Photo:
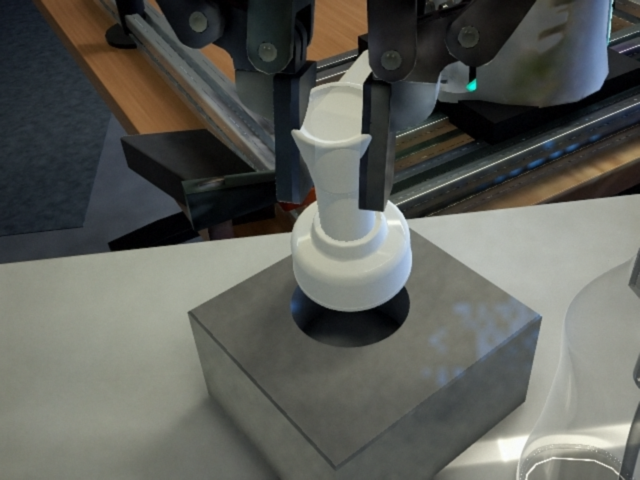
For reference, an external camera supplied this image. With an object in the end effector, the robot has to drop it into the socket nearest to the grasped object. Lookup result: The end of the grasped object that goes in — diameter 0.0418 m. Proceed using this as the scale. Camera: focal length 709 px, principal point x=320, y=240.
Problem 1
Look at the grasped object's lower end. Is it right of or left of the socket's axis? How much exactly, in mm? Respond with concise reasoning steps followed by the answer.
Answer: Leading end at x=352, y=261, socket at x=349, y=302
Gap along the axis ≈ 12.9 mm
Pushed straight in, it lands at x=353, y=287
Its miss has a component of 4.2 px right
Scale that way ≈ 2.77 px/mm
Offset = 4.2 / 2.77 = 1.5 mm
Answer: 1.5 mm right

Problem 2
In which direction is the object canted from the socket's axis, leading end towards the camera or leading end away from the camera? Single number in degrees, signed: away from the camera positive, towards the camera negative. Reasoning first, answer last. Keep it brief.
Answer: If it were straight, the object would be seen about 48° from end-on
It's seen about 36° from end-on
Its back end leans 48 - 36 = 12° towards the camera, so its leading end points away from the camera
Answer: 12

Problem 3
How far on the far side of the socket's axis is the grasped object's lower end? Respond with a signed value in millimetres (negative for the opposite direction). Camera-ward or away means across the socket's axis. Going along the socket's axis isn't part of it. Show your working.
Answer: Leading end at x=352, y=261, socket at x=349, y=302
Gap along the axis ≈ 12.9 mm
Pushed straight in, it lands at x=353, y=287
Its miss has a component of 14.4 px away from the camera
Scale that way ≈ 1.95 px/mm
Offset = 14.4 / 1.95 = 7.4 mm
Answer: 7.4

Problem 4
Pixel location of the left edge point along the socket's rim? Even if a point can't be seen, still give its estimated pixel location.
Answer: x=290, y=304

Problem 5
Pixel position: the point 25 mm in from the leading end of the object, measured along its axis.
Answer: x=346, y=216

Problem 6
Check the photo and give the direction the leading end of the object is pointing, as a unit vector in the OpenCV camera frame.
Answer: [0.11, 0.61, 0.79]

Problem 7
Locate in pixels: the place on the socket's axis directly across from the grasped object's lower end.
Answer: x=348, y=275

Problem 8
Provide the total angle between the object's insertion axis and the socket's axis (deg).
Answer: 12
